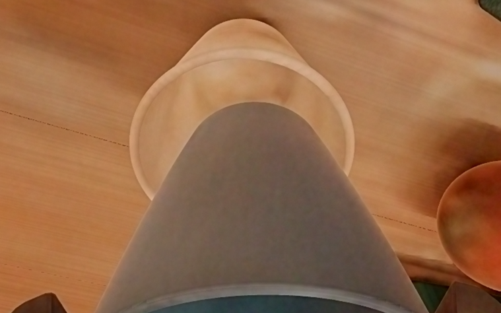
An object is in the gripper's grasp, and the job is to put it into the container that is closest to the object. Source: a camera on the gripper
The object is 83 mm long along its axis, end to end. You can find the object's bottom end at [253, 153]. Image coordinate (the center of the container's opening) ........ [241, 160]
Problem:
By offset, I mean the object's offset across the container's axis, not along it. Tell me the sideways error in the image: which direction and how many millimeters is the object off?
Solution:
Right, 4.7 mm
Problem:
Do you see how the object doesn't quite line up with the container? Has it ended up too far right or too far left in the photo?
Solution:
It's ended up too far right.
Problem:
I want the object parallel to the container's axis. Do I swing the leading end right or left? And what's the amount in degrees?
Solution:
right, 1°
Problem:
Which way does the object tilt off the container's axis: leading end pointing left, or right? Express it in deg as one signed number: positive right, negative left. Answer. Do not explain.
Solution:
-1
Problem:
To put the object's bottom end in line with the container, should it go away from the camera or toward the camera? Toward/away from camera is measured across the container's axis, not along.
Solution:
away
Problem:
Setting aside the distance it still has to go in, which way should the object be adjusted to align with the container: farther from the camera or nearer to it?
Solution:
Farther
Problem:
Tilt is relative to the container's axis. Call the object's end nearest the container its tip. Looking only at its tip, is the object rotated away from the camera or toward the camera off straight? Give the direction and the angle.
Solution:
Toward the camera, 6°
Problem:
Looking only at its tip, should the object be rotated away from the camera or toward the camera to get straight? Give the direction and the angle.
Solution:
Away from the camera, 6°
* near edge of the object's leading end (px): [255, 99]
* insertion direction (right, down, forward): [0.00, -0.57, 0.82]
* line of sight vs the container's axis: 35°
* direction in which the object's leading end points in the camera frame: [-0.01, -0.65, 0.76]
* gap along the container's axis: 4.6 mm
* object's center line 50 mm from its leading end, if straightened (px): [255, 254]
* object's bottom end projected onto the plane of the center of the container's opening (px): [253, 147]
